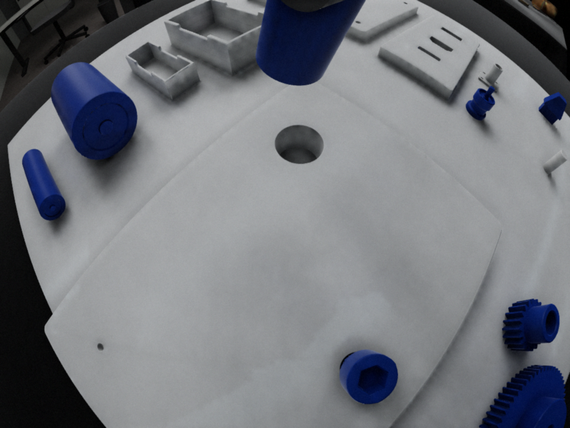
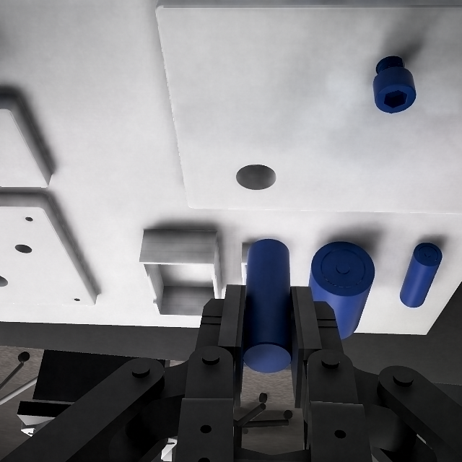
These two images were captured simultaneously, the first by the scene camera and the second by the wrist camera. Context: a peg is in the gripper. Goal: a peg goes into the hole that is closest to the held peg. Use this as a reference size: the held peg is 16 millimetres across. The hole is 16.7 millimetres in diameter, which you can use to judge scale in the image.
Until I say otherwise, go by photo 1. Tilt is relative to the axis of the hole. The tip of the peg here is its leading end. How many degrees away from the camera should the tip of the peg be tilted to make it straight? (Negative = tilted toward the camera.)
-10°
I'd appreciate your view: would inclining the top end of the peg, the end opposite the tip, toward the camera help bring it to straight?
No
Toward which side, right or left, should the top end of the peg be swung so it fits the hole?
left
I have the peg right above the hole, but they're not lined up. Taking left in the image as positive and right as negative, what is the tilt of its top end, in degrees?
-13°
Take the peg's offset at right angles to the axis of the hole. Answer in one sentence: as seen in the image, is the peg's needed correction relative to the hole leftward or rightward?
Its needed correction is rightward.
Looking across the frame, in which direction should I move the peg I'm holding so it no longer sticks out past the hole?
To the right.
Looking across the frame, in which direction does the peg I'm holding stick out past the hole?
To the left.
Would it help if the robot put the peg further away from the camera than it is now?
Yes
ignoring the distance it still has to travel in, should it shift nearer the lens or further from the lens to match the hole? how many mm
further from the lens, 4.1 mm
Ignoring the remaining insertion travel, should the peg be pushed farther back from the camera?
Yes.
